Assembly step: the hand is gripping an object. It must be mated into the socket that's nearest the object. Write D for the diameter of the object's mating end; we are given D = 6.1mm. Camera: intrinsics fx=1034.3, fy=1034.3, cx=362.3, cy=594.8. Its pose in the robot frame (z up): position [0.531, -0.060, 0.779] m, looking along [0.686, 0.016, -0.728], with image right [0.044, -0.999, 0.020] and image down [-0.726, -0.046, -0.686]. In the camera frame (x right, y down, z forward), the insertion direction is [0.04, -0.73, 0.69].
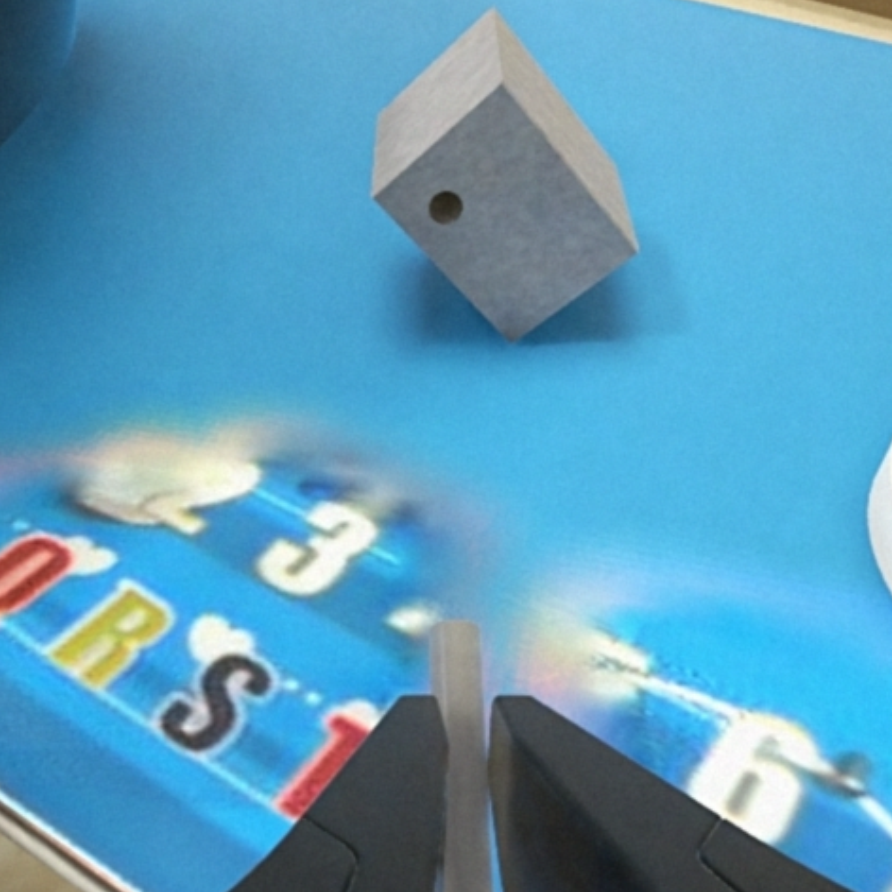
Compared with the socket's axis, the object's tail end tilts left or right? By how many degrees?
Right, 1 deg
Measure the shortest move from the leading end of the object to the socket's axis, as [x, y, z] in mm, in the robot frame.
[0.0, -0.9, -8.2]
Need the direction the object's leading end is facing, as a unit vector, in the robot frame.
[0.93, 0.06, 0.35]
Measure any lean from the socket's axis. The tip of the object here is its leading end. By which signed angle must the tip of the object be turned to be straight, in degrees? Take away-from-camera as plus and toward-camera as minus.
+21°
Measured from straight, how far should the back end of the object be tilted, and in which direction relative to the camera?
21°, toward the camera
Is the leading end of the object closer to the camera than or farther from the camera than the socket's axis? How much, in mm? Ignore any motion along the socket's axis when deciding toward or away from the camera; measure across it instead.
Closer, 8.3 mm
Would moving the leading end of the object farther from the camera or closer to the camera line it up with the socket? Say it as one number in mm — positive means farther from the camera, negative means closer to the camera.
+8.3
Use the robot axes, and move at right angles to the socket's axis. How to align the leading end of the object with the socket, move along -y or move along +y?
-y
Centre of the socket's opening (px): (445, 207)
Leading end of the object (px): (454, 627)
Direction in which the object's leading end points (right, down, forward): [-0.01, -0.92, 0.39]
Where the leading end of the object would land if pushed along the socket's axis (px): (444, 167)
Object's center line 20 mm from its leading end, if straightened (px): (457, 771)
